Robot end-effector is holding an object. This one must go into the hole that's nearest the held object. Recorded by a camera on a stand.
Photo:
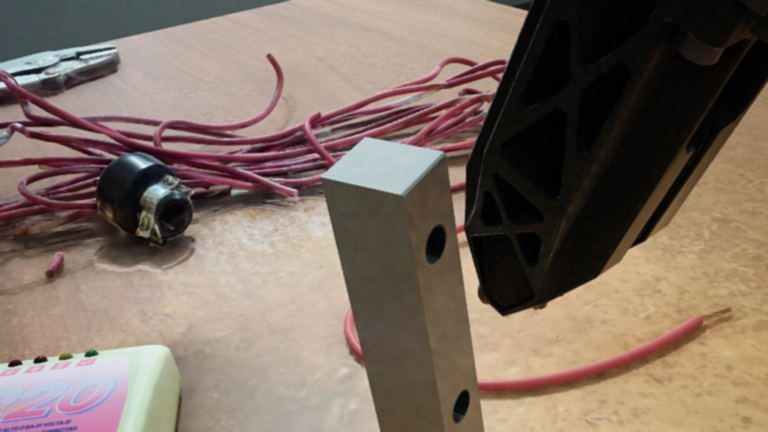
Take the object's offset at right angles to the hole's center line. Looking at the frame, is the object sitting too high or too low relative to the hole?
Too low

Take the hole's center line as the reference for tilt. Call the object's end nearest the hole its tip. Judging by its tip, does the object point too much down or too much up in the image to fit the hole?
down

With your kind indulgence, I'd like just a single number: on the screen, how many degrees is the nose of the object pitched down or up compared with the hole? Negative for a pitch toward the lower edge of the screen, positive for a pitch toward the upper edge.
-2°
